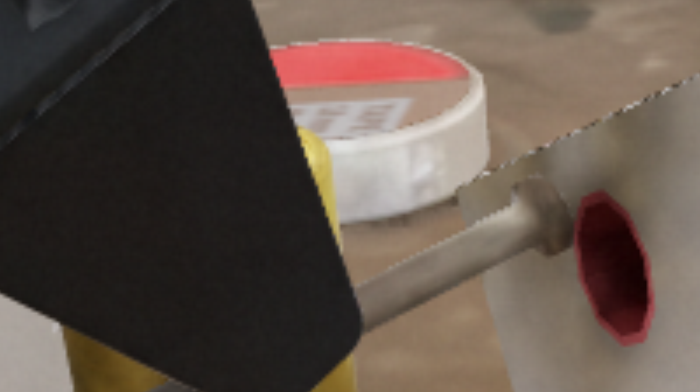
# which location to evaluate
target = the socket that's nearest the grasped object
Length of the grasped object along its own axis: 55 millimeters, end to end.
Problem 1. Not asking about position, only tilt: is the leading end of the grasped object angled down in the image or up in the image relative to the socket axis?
Up
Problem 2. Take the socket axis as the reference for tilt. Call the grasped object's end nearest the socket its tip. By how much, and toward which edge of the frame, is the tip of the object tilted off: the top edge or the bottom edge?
11.1° toward the top edge
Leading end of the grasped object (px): (558, 208)
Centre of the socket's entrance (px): (612, 269)
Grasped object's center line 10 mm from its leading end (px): (458, 259)
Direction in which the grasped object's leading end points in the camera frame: [0.79, -0.48, 0.39]
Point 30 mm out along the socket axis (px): (277, 363)
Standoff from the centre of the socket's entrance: 3 mm
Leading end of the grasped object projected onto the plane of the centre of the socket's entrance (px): (589, 199)
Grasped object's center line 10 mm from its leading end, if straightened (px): (449, 236)
